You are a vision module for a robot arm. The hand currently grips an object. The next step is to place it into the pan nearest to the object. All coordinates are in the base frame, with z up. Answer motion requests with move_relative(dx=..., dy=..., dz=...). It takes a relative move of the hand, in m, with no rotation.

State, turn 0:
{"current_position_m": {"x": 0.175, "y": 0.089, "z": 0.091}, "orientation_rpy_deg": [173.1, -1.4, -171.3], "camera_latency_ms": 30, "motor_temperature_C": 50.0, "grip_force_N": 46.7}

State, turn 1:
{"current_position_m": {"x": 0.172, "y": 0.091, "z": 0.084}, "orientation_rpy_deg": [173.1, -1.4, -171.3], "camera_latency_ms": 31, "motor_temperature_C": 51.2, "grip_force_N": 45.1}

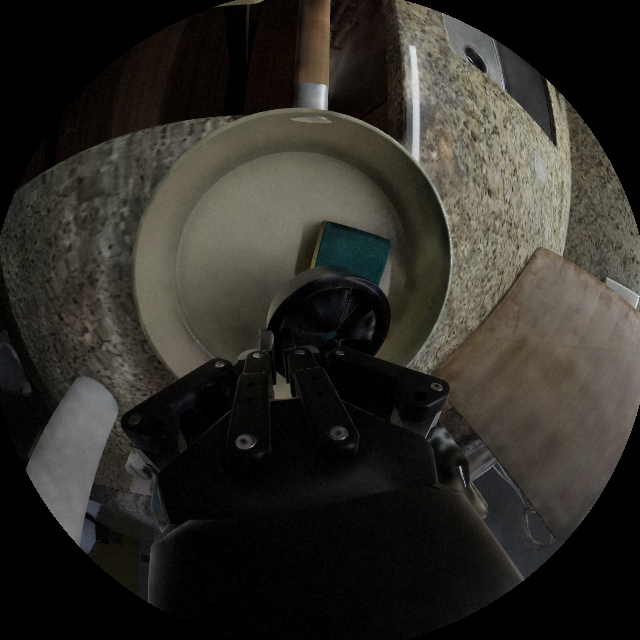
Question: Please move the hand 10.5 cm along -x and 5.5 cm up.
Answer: move_relative(dx=-0.105, dy=0.000, dz=0.055)
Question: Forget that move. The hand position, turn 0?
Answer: {"x": 0.175, "y": 0.089, "z": 0.091}
